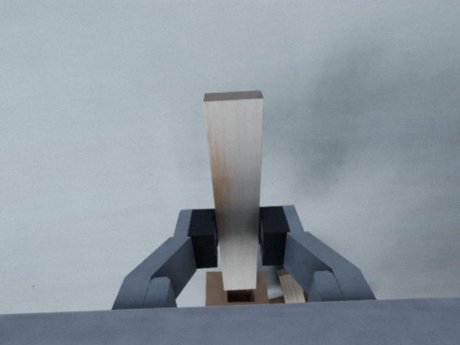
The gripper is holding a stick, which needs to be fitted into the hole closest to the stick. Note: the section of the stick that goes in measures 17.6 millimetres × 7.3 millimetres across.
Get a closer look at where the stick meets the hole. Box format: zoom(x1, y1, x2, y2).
zoom(160, 205, 300, 345)
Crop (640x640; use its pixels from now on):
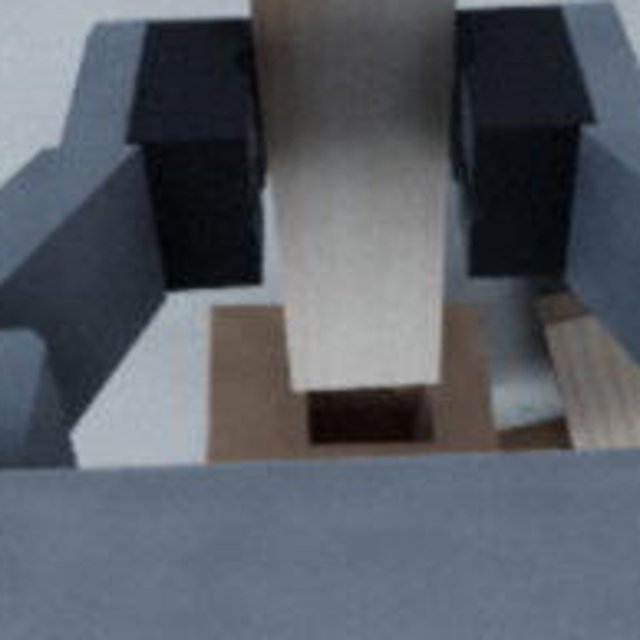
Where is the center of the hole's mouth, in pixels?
(370, 413)
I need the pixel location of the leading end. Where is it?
(364, 359)
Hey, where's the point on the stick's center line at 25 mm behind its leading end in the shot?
(360, 238)
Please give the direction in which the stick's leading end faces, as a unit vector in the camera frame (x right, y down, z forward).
[0.04, 0.80, 0.60]
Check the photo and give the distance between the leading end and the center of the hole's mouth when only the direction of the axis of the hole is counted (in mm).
37.2
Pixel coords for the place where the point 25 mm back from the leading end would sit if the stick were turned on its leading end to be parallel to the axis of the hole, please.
(387, 271)
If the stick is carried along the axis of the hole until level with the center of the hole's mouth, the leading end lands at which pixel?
(339, 454)
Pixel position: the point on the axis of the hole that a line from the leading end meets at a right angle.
(400, 313)
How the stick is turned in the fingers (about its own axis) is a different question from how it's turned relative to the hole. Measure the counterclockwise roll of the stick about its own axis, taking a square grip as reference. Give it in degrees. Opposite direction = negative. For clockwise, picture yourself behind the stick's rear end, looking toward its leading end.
1
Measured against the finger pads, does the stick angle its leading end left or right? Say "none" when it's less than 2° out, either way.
none
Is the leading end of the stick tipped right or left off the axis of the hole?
right
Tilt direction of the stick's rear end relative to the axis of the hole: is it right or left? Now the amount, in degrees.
9° left
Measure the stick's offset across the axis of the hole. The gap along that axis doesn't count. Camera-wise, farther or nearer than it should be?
Nearer
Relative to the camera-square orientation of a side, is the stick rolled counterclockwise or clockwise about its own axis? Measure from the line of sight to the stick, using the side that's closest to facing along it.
counterclockwise
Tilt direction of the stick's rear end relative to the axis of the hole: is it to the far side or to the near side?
far side
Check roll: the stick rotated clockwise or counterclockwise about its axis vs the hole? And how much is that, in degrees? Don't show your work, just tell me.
0°
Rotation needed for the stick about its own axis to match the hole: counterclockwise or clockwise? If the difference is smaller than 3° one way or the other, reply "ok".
ok
